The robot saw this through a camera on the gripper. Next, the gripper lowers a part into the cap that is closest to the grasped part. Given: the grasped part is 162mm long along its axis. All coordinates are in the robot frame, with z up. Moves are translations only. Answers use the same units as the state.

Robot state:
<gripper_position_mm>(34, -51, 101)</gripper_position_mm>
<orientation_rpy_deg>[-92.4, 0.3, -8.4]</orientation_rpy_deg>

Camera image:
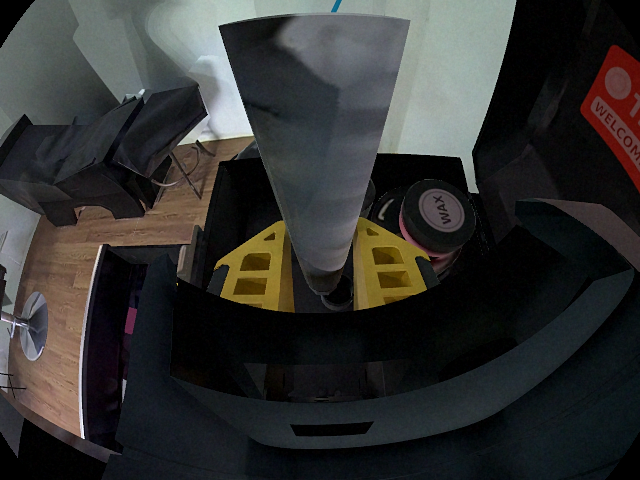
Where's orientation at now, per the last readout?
[-92.4, 0.3, -8.4]
